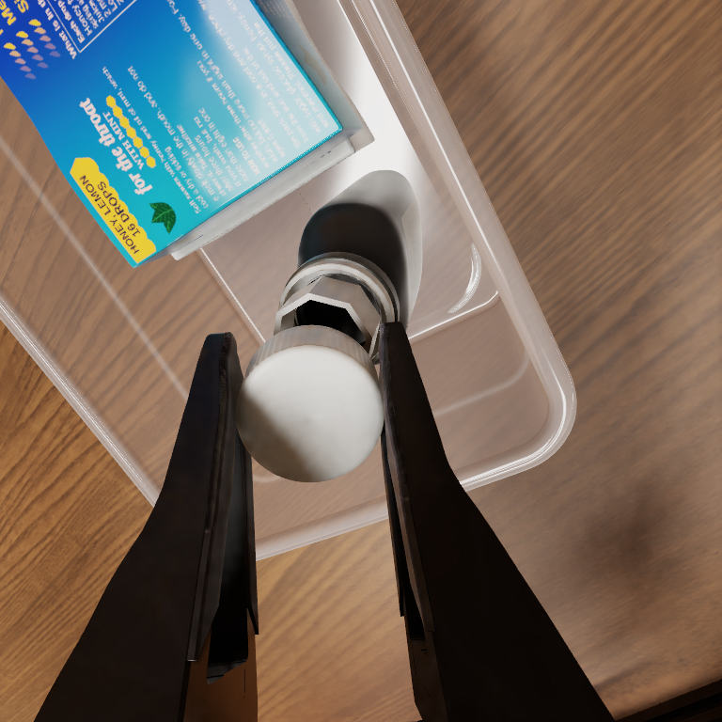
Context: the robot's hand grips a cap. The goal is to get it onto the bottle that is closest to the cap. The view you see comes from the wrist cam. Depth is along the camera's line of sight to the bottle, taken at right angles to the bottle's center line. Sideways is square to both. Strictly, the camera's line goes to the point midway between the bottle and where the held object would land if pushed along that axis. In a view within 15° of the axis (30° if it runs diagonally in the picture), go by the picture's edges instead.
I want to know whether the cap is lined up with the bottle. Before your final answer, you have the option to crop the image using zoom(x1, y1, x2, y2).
zoom(160, 250, 430, 520)
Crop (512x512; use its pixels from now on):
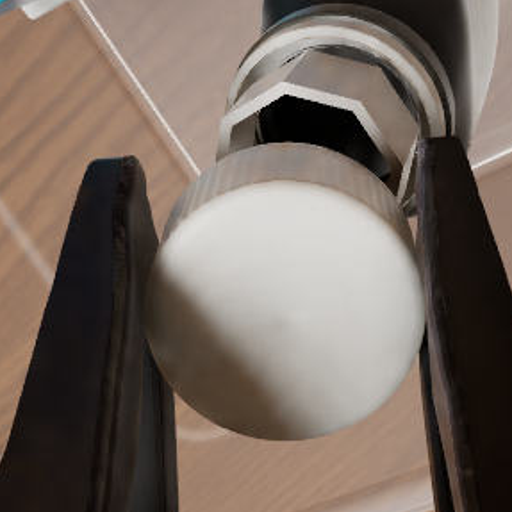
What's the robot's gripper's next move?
Tilt the cap's rear end 8.2° left and 15.4° away from the camera, pivoting on its leading end. Move the cap 3 mm left and 6 mm towards the camera. Then push it straight on.
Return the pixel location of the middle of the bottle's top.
[305, 177]
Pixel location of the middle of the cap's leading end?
[288, 266]
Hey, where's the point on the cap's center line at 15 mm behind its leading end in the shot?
[286, 315]
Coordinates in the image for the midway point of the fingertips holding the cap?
[279, 181]
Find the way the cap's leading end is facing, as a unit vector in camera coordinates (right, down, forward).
[-0.07, -0.29, 0.96]
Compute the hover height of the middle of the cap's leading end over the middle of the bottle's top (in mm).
9 mm
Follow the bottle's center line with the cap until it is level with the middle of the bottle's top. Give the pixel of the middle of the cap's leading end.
[308, 230]
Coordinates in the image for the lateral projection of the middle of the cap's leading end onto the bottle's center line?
[285, 211]
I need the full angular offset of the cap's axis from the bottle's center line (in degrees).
17.4°
